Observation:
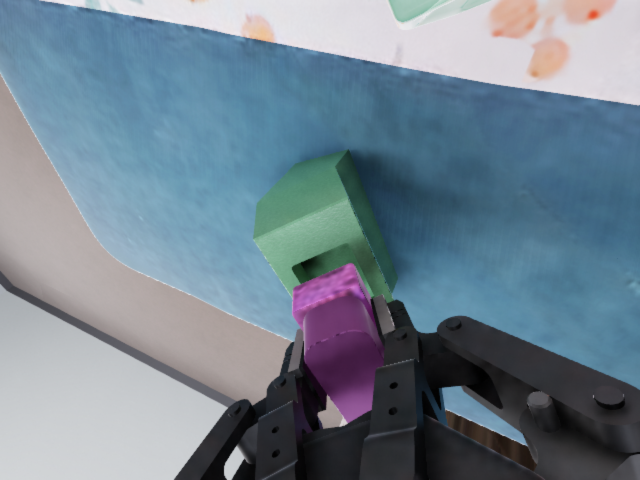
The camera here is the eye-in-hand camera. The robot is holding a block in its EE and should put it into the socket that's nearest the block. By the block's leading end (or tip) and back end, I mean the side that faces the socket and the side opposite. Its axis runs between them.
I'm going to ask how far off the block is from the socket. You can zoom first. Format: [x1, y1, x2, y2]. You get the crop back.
[210, 180, 470, 440]
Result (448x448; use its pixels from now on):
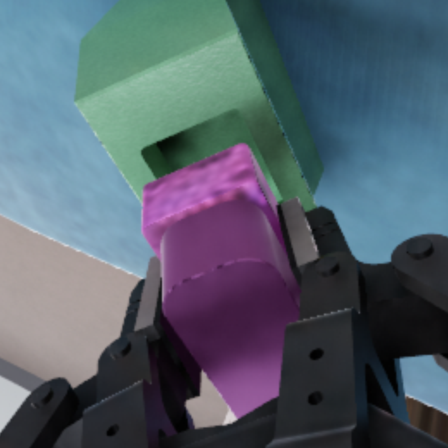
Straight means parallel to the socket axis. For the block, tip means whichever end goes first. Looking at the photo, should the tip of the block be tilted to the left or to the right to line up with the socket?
To the left.
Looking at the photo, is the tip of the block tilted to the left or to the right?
To the right.
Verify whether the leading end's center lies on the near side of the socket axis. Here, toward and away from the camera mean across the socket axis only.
yes
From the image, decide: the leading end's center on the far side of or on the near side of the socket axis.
near side
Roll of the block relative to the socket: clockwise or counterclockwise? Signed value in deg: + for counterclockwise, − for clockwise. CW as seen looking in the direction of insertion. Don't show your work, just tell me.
+1
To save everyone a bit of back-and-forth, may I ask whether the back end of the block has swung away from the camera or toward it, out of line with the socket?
Toward
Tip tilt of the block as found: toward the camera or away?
As found, the tip is tilted 5° away from the camera.
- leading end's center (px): (237, 243)
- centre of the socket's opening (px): (226, 199)
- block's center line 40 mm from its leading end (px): (258, 353)
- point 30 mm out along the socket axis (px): (242, 263)
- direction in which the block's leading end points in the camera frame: [-0.05, -0.46, 0.89]
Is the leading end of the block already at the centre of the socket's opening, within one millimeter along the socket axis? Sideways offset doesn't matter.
no
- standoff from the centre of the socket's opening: 28 mm
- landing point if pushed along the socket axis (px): (223, 185)
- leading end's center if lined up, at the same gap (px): (240, 257)
